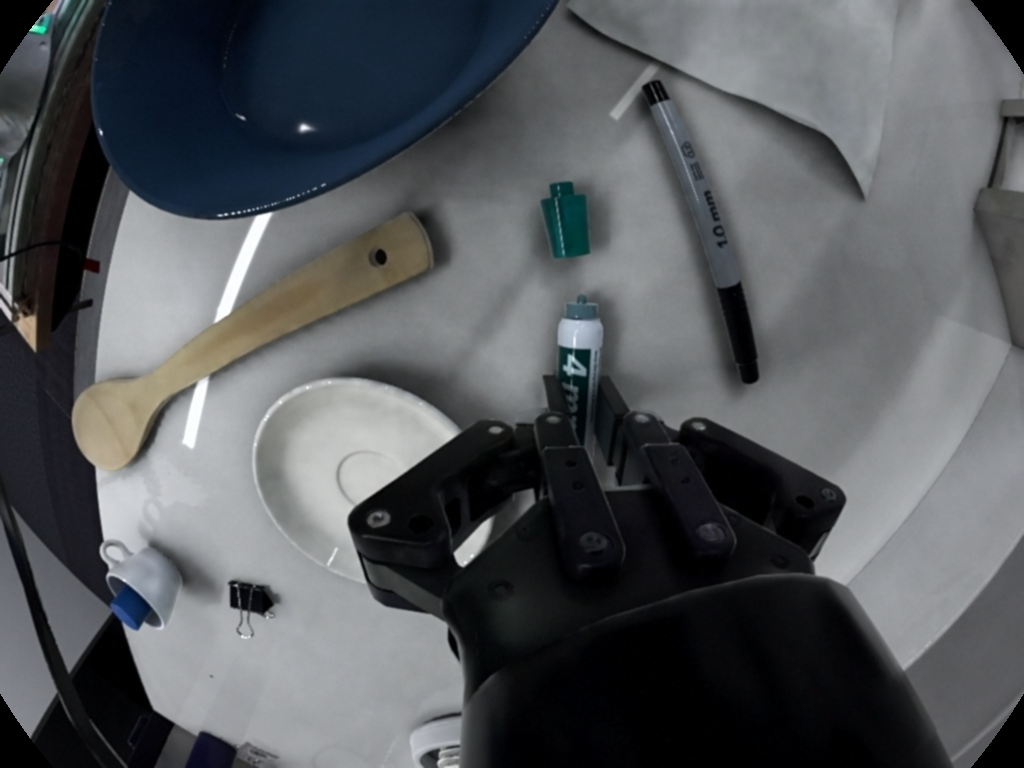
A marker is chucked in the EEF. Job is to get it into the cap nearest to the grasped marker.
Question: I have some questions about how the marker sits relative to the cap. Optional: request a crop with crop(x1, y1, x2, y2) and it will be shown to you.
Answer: crop(490, 170, 710, 390)
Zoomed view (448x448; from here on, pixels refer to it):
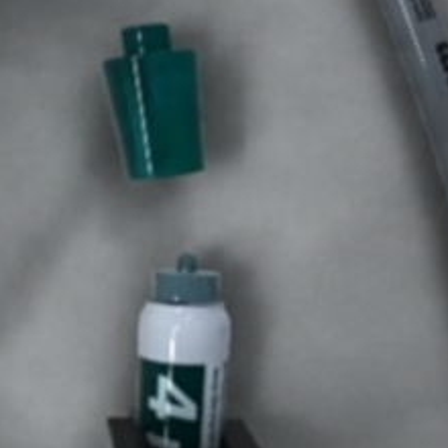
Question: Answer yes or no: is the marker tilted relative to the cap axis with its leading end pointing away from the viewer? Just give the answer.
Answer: yes
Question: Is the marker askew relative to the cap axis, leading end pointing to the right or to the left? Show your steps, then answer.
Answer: Leading end at (187, 252)
30 mm back along its center line: (180, 405)
If it were straight, that would be at (203, 400)
The difference has a component of 23.7 px to the left
At about 5.02 px/mm, that's 23.7 / 5.02 = 4.7 mm
Its back end leans asin(4.7 / 30) = 9° that way, so its leading end points to the right
Answer: right
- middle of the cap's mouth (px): (166, 174)
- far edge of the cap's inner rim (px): (166, 171)
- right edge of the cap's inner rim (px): (202, 169)
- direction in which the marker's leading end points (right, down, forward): [0.01, -0.96, -0.28]
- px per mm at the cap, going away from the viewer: 0.4
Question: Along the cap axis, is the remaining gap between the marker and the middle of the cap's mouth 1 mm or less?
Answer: no
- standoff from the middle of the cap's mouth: 15.4 mm
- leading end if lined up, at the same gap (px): (177, 254)
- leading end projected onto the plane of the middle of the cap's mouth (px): (176, 172)
